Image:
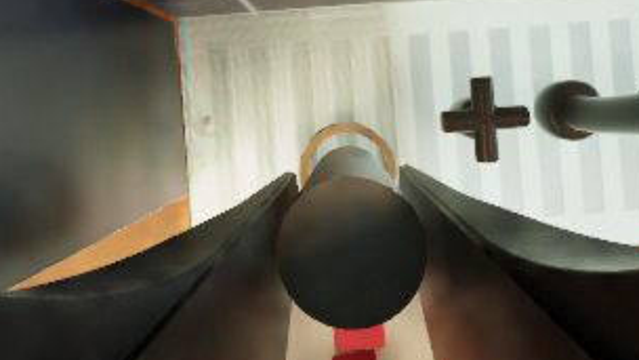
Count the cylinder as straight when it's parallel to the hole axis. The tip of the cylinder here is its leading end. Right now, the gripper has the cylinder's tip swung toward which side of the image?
Right
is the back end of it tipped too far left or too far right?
left
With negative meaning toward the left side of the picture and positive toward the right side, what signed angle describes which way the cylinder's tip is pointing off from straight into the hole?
+2°
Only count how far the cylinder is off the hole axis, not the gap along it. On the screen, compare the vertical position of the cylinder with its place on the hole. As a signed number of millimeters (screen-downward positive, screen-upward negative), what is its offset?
+2.5 mm
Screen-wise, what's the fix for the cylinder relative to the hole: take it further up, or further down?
Take it further up on the screen.
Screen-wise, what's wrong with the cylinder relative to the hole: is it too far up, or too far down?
It's too far down on the screen.
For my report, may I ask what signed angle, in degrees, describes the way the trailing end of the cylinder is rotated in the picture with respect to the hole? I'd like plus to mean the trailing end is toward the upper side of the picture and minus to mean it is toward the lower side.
+3°
